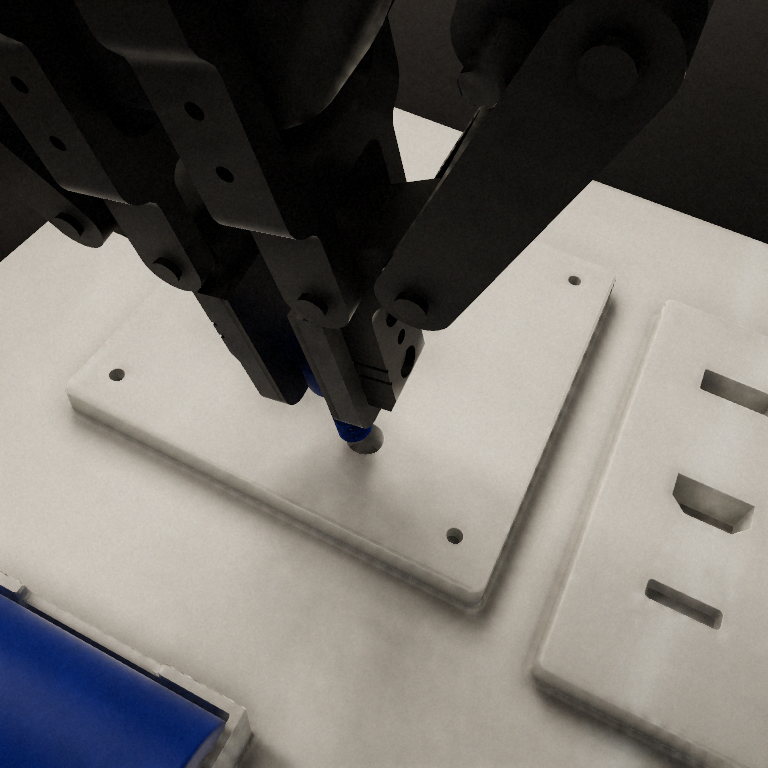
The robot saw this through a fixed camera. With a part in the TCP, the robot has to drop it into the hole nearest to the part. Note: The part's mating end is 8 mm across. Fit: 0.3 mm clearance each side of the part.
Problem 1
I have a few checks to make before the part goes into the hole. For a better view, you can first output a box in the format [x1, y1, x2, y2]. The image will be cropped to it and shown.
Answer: [290, 380, 400, 490]
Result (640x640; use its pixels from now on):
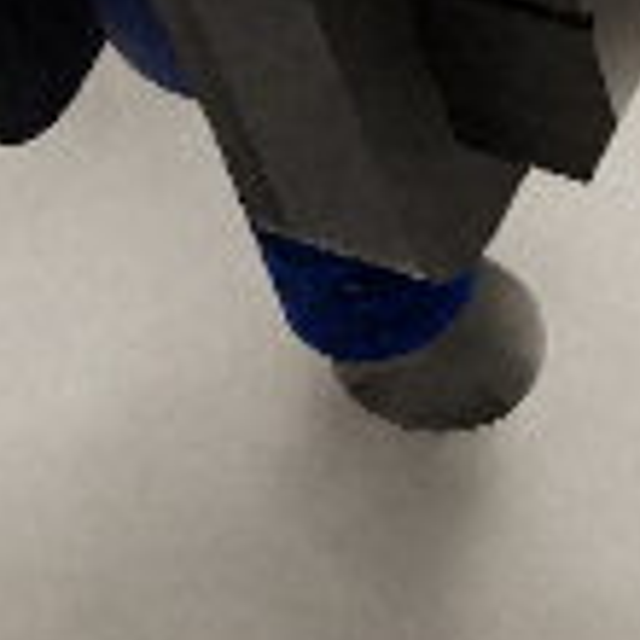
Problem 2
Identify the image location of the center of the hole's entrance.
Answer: [436, 336]
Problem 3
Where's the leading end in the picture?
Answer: [380, 283]
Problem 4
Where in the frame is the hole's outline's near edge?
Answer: [426, 429]
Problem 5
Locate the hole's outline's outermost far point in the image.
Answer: [447, 246]
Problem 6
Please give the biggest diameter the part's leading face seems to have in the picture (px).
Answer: 203 px
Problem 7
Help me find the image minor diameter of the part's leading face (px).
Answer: 161 px
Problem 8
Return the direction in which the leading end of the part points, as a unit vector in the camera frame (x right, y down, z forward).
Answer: [0.17, 0.61, 0.78]
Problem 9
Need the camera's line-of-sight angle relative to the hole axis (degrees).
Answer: 32°
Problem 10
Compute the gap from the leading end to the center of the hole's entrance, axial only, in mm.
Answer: 5 mm
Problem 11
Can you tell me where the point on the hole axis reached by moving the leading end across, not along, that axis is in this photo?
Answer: [445, 272]
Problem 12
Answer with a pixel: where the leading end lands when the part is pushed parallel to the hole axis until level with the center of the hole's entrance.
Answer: [374, 347]
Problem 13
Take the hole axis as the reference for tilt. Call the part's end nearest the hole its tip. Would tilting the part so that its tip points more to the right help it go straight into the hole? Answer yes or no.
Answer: no
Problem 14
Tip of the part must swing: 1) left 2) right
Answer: 1
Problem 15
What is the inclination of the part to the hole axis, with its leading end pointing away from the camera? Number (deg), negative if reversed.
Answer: -1
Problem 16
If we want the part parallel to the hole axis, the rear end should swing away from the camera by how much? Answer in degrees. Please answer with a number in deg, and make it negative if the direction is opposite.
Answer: -1
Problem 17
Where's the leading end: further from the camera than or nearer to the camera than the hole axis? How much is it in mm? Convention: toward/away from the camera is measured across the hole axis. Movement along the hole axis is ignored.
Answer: Nearer, 1 mm
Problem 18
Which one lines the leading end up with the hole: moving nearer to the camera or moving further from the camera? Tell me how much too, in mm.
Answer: Further, 1 mm
